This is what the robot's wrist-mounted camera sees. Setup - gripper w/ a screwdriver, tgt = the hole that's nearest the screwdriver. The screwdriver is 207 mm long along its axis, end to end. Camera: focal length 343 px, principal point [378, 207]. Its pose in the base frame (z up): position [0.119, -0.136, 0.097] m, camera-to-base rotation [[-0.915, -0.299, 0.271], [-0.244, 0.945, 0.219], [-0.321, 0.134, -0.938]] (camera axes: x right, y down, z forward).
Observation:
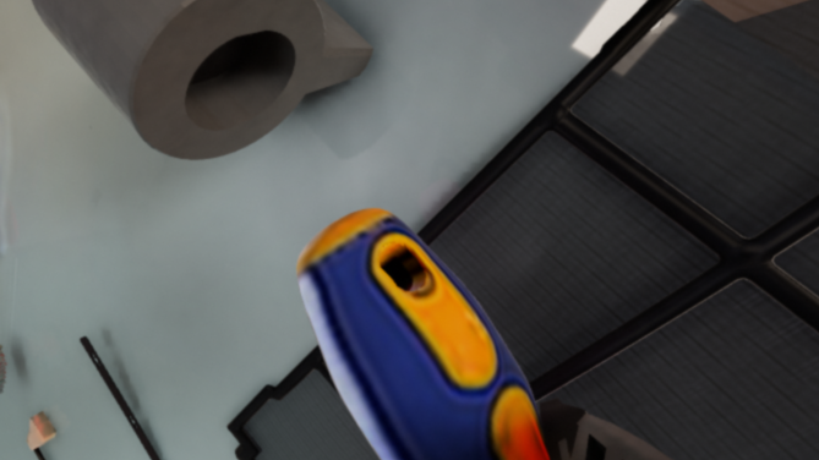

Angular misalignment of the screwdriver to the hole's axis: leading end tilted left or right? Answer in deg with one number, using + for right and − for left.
11
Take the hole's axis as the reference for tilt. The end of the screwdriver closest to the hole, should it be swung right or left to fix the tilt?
It should be swung left.
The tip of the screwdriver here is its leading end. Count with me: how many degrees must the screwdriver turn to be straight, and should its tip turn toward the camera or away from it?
3 degrees, away from the camera.
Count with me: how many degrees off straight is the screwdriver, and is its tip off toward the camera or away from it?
3 degrees, toward the camera.
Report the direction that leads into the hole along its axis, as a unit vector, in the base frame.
[0.88, -0.48, 0.00]
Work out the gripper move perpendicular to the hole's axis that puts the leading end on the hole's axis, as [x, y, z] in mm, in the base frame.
[-1.7, -3.2, -8.7]
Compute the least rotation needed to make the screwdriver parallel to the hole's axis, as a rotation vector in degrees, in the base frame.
[-1, -2, 11]
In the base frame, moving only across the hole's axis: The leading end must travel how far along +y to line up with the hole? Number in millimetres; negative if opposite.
-3.2
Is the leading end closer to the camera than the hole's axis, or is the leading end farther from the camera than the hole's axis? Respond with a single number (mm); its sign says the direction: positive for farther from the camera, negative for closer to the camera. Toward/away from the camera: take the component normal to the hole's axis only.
-6.5
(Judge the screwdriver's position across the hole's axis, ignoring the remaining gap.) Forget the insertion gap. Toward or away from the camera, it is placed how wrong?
Too much toward the camera
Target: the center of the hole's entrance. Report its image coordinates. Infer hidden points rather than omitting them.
[245, 84]
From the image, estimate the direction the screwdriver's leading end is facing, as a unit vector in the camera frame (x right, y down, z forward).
[-0.53, -0.84, 0.09]
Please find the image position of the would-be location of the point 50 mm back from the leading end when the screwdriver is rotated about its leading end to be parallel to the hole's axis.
[508, 412]
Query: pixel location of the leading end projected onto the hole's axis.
[359, 205]
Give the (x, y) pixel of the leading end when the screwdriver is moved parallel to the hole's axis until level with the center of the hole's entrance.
[210, 89]
